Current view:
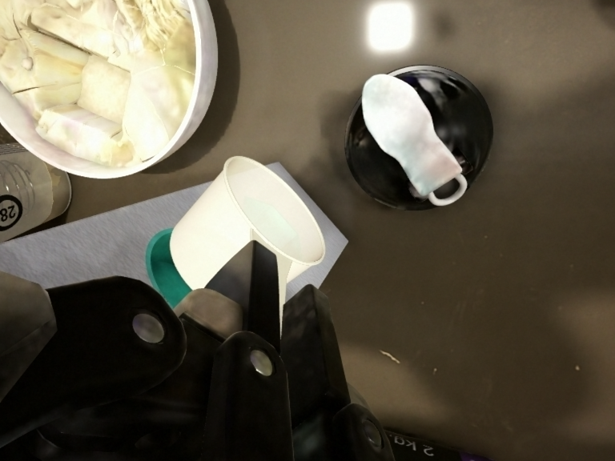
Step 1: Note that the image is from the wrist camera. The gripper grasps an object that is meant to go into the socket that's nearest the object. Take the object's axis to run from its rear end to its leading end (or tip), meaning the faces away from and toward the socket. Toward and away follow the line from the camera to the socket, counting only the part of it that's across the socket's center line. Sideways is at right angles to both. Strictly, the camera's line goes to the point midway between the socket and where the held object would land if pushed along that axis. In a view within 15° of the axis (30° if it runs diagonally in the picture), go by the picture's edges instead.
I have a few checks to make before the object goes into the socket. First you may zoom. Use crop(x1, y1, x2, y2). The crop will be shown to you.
crop(90, 180, 300, 390)
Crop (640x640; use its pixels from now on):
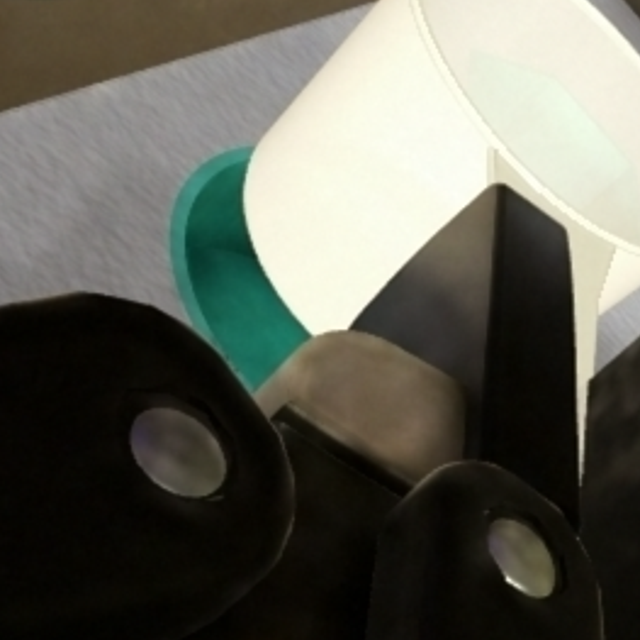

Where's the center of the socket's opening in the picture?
(349, 299)

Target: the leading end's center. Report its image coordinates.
(385, 261)

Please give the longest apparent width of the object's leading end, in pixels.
336

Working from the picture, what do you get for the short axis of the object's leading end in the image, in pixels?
194

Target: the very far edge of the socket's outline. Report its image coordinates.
(421, 231)

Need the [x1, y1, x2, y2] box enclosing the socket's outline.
[185, 158, 488, 457]

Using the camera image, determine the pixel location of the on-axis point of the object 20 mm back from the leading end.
(485, 169)

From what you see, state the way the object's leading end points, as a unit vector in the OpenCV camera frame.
[-0.71, 0.60, 0.37]

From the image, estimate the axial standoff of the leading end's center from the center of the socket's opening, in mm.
6.8

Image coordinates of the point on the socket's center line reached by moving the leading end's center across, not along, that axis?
(380, 269)

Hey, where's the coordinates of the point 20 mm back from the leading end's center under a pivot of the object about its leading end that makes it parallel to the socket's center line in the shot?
(482, 169)

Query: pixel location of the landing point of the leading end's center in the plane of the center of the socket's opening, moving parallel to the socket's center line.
(353, 291)

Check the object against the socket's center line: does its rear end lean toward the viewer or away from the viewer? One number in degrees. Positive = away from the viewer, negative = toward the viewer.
1

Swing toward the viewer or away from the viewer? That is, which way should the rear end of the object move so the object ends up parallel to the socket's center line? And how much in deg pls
1° toward

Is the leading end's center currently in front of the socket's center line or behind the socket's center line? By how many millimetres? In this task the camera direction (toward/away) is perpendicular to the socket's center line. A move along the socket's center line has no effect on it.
1.9 mm behind

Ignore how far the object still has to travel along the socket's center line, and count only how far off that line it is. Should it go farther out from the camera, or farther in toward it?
Farther in toward the camera, 1.9 mm.
